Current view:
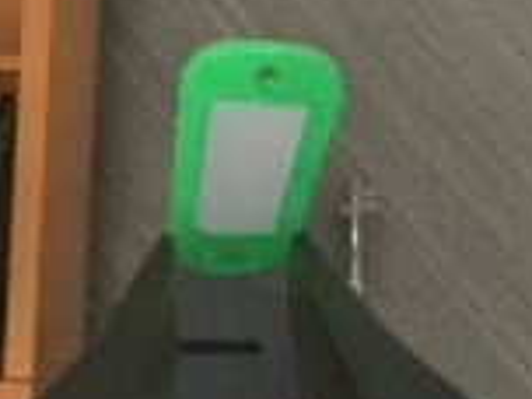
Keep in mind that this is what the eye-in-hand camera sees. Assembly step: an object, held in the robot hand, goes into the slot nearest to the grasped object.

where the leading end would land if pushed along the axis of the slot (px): [214, 335]
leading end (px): [226, 270]
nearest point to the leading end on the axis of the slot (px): [220, 282]
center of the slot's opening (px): [209, 347]
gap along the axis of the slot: 26 mm

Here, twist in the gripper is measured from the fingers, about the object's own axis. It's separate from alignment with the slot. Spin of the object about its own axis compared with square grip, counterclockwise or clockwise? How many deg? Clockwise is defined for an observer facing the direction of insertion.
counterclockwise, 1.6 deg
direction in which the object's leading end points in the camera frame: [-0.17, 0.63, 0.76]

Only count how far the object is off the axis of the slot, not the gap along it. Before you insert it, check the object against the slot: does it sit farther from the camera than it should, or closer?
Farther

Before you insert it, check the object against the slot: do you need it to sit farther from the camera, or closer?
Closer
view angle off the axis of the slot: 26.6 deg
